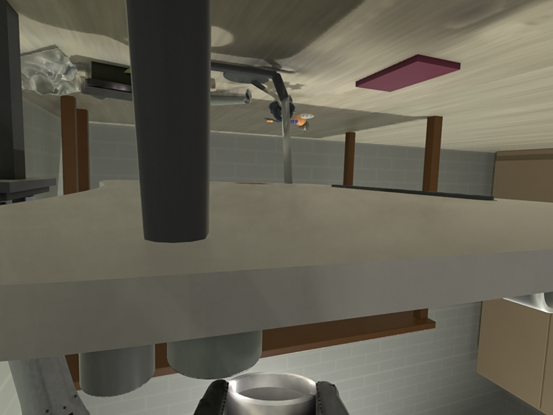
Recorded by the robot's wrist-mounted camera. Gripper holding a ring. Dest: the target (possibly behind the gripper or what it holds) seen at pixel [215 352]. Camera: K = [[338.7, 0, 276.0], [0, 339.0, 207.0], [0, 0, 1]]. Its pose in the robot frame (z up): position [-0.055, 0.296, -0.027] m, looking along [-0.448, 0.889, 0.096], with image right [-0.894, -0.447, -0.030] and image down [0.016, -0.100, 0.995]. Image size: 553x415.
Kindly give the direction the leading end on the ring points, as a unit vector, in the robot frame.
[-0.12, 0.24, -0.96]
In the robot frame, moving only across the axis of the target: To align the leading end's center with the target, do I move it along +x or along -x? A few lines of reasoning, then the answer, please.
Move right ≈ -16.0 mm, along [-0.93, -0.37, 0.00]
Move to the far side ≈ 3.6 mm, along [-0.37, 0.93, 0.00]
x: -16.0 × -0.93 + 3.6 × -0.37 = 13.5 mm
Answer: +x
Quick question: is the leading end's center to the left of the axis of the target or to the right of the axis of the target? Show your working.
Leading end at x=272, y=385, target at x=215, y=352
Gap along the axis ≈ 7.9 mm
Pushed straight on, it lands at x=273, y=358
Its miss has a component of 57.6 px right
Scale that way ≈ 3.61 px/mm
Offset = 57.6 / 3.61 = 16.0 mm
Answer: Right
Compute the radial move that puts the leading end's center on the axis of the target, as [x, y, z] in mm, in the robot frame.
[13.5, 9.3, 0.0]
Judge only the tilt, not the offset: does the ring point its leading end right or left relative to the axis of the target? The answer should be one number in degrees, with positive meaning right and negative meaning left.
1
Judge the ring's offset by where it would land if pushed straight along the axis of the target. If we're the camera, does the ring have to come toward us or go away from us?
away from us
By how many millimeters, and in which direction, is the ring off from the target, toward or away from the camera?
3.6 mm toward the camera
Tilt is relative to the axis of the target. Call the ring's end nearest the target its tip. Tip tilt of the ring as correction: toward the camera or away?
As correction, the tip should be tilted 16° toward the camera.
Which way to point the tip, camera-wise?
Toward the camera.
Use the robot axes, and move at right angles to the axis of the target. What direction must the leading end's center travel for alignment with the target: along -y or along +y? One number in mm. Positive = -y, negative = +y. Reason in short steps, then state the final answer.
Move right ≈ -16.0 mm, along [-0.93, -0.37, 0.00]
Move to the far side ≈ 3.6 mm, along [-0.37, 0.93, 0.00]
y: -16.0 × -0.37 + 3.6 × 0.93 = 9.3 mm
Answer: -9.3
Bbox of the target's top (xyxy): [167, 331, 261, 380]
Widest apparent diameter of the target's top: 95 px
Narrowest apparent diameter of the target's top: 49 px
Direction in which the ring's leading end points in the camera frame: [0.03, -0.98, 0.18]
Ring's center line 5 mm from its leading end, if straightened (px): x=271, y=402
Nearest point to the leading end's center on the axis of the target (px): x=215, y=378
